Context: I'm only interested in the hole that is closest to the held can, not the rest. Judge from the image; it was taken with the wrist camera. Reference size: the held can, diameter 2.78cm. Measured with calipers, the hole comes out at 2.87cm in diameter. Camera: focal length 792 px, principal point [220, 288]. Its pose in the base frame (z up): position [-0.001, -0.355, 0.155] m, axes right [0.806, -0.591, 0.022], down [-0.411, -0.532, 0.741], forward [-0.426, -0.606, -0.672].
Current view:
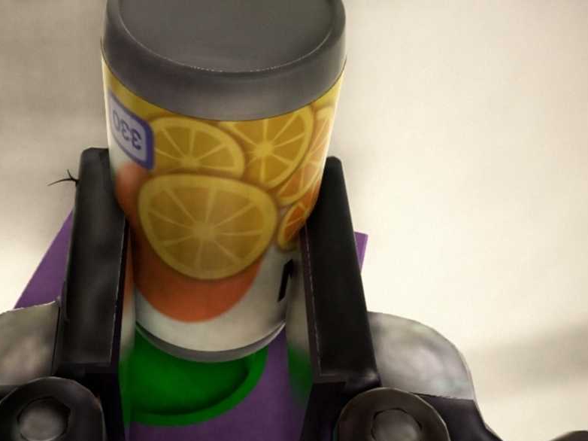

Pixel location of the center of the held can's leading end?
[208, 292]

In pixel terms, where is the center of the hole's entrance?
[168, 340]

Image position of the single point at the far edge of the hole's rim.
[174, 276]

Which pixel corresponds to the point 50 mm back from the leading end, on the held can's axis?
[227, 10]

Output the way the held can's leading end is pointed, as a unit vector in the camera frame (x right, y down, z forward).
[-0.05, 0.62, 0.78]

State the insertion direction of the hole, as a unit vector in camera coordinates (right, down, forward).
[-0.08, 0.67, 0.74]

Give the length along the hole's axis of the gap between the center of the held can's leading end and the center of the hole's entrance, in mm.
8.2 mm

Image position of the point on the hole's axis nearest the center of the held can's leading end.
[170, 307]

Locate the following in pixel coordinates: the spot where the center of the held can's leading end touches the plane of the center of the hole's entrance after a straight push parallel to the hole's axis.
[205, 325]

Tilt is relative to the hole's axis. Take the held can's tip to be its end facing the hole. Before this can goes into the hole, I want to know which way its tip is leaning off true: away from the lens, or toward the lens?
Away from the lens

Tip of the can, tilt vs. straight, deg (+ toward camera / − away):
-4.1°

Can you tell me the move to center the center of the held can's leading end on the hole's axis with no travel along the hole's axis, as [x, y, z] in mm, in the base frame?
[-4.5, 3.9, 3.5]

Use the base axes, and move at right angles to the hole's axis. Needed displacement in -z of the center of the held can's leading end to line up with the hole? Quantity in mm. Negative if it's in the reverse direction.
-3.5

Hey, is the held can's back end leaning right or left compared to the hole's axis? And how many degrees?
left, 1.2°

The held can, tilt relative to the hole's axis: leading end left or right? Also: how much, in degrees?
right, 1.2°

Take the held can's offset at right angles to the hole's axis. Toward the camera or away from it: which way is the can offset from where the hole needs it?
Away

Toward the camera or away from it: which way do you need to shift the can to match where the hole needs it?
Toward

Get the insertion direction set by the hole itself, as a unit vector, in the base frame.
[-0.65, -0.76, 0.00]
